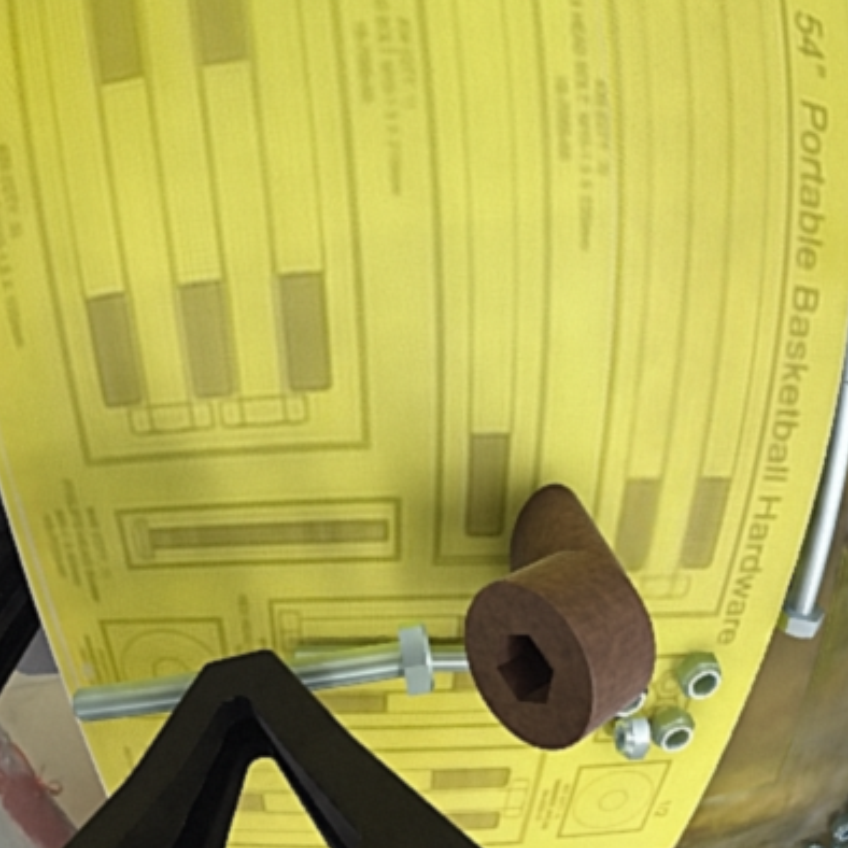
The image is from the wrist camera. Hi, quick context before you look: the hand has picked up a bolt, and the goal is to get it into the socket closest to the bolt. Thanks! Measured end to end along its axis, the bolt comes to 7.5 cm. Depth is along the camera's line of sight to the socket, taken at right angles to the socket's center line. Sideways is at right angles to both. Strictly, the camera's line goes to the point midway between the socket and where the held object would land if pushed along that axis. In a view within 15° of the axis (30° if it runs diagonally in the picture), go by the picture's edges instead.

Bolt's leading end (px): (429, 654)
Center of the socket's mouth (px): (523, 669)
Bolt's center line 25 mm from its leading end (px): (303, 674)
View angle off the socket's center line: 51.6°
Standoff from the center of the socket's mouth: 13 mm
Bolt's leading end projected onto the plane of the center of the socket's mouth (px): (478, 630)

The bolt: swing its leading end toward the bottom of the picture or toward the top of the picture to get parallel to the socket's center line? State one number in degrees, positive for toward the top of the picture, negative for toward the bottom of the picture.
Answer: 17.9

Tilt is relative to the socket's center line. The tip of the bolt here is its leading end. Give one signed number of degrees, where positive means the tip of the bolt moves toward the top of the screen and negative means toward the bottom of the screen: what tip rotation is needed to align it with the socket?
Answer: 17.9

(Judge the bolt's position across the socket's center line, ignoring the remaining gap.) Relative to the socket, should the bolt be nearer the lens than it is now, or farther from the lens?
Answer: Nearer

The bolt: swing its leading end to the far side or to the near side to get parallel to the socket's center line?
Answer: Far side
